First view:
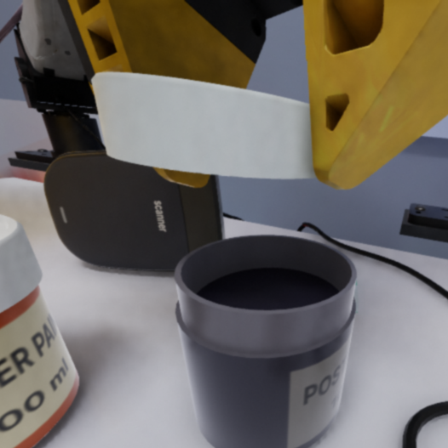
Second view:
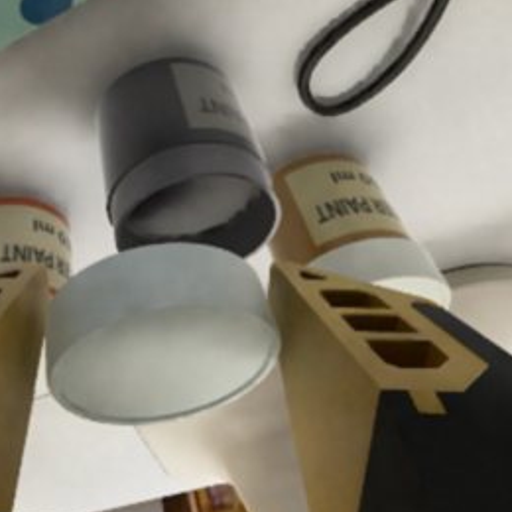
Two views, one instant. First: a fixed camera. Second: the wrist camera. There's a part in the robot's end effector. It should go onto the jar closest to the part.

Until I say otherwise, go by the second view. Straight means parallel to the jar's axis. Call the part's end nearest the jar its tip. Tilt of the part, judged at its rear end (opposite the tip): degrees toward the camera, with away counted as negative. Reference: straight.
1.8°
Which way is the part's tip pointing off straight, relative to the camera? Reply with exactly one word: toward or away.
away
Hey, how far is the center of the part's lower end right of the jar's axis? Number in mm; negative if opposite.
-16.2
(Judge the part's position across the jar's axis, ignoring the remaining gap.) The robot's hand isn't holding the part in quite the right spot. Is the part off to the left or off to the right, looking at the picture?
It's off to the left.
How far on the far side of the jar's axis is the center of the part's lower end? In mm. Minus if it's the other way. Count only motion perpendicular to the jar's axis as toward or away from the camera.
-5.5
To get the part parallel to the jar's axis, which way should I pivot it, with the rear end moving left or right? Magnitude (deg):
left, 0.5 deg
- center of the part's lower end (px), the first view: [231, 164]
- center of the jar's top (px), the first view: [271, 263]
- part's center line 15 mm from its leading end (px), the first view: [229, 101]
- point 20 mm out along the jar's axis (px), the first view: [271, 191]
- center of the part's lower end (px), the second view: [154, 310]
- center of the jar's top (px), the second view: [198, 230]
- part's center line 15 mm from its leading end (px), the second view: [165, 371]
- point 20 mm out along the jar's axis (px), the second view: [215, 293]
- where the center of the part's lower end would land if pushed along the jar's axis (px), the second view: [140, 230]
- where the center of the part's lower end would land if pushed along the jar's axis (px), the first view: [236, 245]
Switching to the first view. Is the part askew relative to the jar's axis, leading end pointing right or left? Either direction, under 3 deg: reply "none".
none
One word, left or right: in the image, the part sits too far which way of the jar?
left
